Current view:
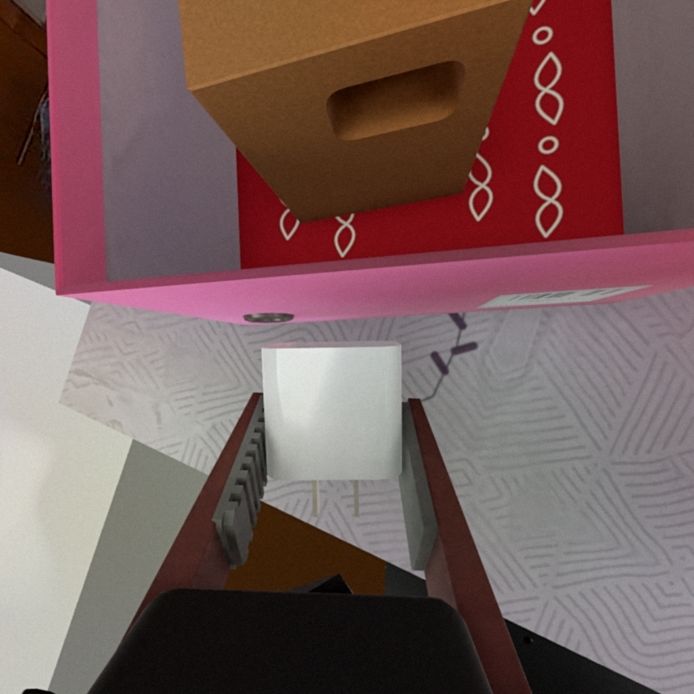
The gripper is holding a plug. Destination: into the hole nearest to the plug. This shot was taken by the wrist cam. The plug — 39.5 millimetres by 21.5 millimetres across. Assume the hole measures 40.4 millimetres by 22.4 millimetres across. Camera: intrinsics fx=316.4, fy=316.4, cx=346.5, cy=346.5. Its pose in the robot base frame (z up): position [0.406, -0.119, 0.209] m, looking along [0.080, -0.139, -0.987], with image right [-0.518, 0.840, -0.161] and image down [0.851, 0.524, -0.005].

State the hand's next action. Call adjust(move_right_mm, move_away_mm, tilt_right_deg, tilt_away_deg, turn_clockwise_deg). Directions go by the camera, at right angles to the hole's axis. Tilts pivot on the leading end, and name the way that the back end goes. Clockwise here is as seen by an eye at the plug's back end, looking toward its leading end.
adjust(26.1, 4.0, 5, -6, -9)
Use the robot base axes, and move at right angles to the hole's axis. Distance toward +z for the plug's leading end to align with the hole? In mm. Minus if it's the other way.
-5.7
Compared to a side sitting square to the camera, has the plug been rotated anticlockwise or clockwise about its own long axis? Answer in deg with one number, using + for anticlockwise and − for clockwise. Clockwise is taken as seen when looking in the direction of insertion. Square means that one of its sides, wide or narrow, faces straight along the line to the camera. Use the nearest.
4
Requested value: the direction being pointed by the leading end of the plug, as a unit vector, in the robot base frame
[-0.84, -0.53, 0.10]
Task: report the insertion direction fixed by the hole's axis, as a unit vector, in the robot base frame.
[-0.79, -0.61, 0.00]
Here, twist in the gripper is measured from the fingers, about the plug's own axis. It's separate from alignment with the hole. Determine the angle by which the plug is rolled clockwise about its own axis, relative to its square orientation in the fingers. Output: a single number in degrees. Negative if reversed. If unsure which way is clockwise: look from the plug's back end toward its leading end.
-1
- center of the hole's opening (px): (393, 106)
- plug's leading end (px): (332, 344)
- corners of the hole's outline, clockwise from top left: (321, 93), (469, 54), (456, 116), (337, 143)
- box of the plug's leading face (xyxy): [255, 340, 404, 349]
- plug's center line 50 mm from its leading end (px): (336, 503)
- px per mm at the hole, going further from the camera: 2.5
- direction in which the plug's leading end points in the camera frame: [-0.02, -1.00, -0.09]
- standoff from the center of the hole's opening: 71.0 mm
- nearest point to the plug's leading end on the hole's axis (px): (419, 335)
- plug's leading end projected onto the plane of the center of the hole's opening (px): (307, 111)
